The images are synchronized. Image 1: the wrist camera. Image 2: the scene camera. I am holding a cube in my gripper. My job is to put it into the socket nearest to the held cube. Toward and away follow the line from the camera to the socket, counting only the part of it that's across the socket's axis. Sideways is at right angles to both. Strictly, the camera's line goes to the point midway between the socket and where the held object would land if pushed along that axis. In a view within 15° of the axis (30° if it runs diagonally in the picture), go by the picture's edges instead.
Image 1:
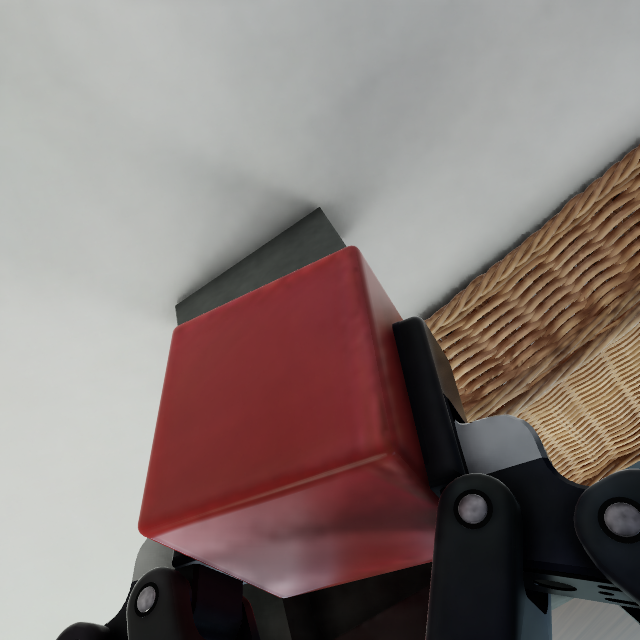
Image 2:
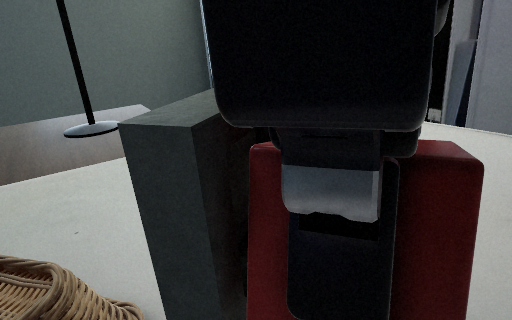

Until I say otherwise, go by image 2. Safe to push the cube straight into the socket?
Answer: Not yet. Roll the cube 15 degrees counterclockwise, as seen from its back end. Shift the cube 0.7 cm toward the top of the picture and 0.5 cm to the far side. Then guide it straight in.
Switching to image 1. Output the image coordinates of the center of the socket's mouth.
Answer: [351, 508]
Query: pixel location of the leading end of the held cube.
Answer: [362, 473]
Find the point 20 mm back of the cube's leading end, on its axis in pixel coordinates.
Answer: [325, 439]
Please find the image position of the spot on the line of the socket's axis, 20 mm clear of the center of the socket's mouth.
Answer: [314, 479]
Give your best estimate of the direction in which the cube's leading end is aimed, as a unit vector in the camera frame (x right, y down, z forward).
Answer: [0.47, 0.59, 0.65]
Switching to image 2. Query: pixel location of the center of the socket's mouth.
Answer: [269, 192]
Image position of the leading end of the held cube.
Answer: [280, 214]
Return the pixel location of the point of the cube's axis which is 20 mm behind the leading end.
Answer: [342, 224]
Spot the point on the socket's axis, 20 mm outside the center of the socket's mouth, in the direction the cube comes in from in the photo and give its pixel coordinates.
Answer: [326, 200]
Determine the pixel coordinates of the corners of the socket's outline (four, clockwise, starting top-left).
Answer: [225, 149], [289, 104], [295, 217], [244, 300]
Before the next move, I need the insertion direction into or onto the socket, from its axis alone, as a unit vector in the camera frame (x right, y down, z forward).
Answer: [-0.91, -0.08, 0.42]
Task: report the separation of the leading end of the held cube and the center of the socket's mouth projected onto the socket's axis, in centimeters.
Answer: 0.7
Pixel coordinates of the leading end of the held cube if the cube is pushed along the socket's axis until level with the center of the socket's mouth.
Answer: [260, 211]
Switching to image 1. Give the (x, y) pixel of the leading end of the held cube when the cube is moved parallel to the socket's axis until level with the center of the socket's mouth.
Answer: [373, 483]
